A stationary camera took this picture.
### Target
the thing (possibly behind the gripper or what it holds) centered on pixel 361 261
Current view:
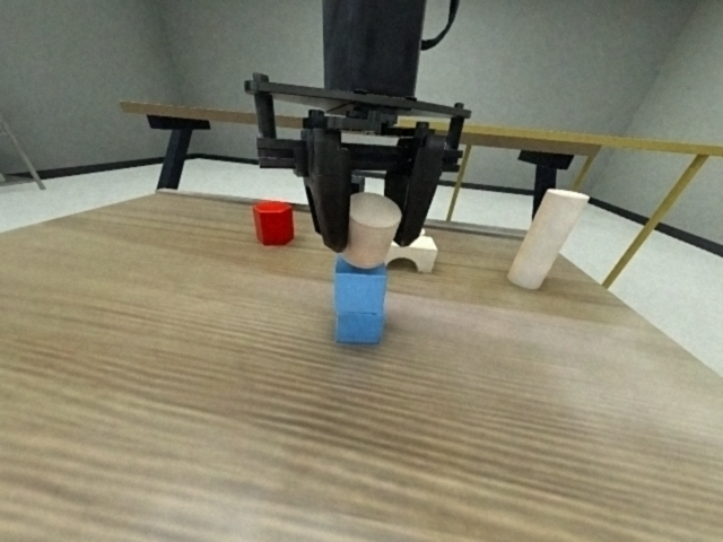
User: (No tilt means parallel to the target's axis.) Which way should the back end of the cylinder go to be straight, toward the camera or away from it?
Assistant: Away from the camera, by 17°.
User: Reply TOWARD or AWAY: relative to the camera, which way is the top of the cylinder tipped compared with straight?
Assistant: TOWARD
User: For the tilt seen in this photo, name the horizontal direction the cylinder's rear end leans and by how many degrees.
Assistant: Right, 7°
